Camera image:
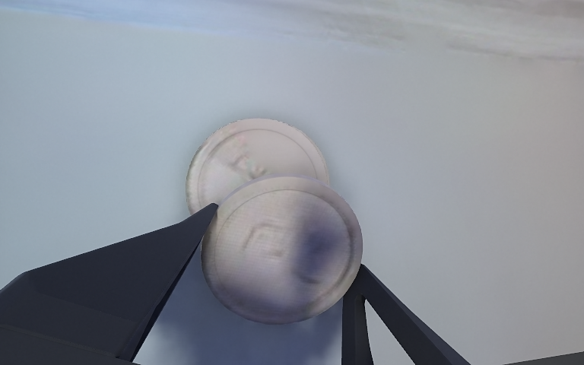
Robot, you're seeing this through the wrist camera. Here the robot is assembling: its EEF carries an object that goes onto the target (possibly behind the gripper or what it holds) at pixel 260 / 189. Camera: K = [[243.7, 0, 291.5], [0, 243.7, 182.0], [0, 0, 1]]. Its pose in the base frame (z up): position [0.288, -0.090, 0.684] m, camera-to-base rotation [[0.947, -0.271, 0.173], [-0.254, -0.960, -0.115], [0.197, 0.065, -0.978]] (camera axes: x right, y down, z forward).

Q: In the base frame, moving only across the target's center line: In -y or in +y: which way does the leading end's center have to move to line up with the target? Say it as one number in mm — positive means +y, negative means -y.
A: 30.9
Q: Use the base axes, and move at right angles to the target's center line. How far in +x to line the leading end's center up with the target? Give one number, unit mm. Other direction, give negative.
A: -2.5
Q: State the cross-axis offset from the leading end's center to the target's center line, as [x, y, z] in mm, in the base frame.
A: [-2.5, 30.9, 0.0]
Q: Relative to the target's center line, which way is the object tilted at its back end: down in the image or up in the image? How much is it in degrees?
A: 9° down
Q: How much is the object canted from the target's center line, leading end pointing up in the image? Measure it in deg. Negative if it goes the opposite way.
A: 9
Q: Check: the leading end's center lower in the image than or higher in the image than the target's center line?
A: Lower
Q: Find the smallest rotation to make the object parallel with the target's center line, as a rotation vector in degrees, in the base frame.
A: [-8, 6, 0]
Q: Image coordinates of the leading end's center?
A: (283, 247)
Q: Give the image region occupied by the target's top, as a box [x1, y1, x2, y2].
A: [185, 117, 328, 258]
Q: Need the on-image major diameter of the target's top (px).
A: 143
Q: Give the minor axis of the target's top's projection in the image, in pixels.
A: 140
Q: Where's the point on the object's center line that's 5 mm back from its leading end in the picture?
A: (284, 252)
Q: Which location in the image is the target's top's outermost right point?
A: (328, 188)
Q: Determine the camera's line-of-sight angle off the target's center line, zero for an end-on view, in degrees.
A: 7
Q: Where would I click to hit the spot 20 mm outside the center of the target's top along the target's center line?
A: (263, 193)
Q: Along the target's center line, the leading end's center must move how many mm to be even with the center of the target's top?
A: Hard to tell from nearly end-on: probably 7 to 22 mm. A side view would help.
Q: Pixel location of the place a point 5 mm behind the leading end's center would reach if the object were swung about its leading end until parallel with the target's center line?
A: (285, 251)
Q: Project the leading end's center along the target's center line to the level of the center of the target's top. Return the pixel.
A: (279, 239)
